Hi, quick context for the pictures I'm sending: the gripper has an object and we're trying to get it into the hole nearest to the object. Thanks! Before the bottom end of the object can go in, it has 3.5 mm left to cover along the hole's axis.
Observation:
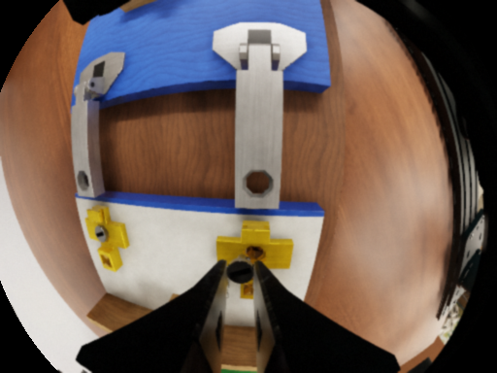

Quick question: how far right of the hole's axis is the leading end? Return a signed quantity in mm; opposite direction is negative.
-7.3
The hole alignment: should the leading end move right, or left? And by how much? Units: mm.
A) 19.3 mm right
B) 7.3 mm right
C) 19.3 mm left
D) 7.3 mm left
B
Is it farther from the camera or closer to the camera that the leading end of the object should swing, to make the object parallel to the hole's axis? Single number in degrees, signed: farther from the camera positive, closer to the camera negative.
-9
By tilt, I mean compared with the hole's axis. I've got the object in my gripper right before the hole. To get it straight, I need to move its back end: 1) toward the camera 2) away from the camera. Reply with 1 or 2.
2
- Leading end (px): [242, 257]
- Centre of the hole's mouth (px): [254, 256]
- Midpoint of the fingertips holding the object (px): [240, 268]
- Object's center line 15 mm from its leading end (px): [240, 269]
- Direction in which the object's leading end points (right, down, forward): [0.03, -0.08, 1.00]
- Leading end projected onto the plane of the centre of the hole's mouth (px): [242, 254]
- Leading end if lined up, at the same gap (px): [254, 259]
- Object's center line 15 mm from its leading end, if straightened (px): [240, 273]
